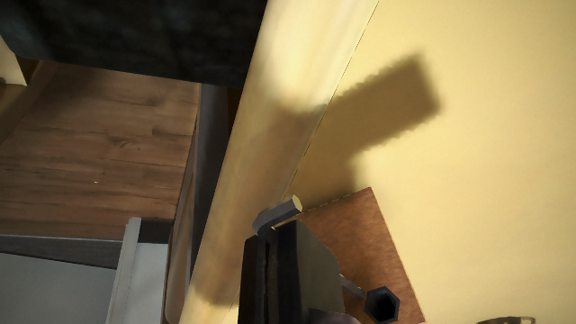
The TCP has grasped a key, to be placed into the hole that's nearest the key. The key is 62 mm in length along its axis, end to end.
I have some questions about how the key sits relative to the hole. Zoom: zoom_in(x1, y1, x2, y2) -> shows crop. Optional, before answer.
zoom_in(310, 194, 440, 324)
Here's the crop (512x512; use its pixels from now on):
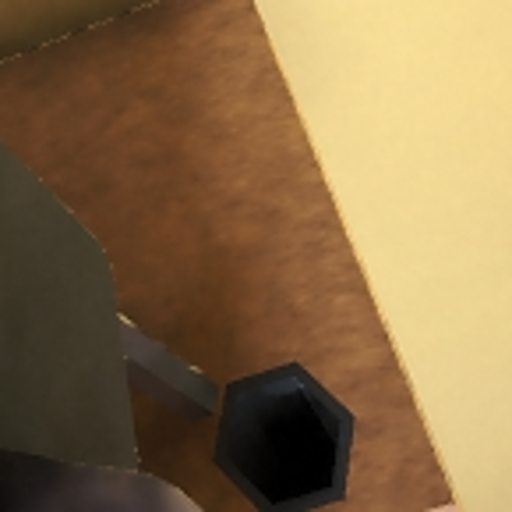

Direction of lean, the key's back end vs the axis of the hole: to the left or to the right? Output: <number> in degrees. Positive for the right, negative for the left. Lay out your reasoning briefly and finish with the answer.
Leading end at [197, 396]
10 mm back along its center line: [147, 363]
If it were straight, that would be at [165, 355]
The difference has a component of 18.8 px to the left
At about 11.86 px/mm, that's 18.8 / 11.86 = 1.6 mm
Its back end leans asin(1.6 / 10) = 9° that way, so its leading end points to the right
Answer: -9

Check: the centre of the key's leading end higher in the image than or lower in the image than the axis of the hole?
Higher
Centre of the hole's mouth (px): [283, 439]
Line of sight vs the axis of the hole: 20°
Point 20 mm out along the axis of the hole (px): [225, 354]
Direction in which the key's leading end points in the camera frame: [0.54, 0.52, 0.66]
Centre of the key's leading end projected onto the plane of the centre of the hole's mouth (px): [201, 402]
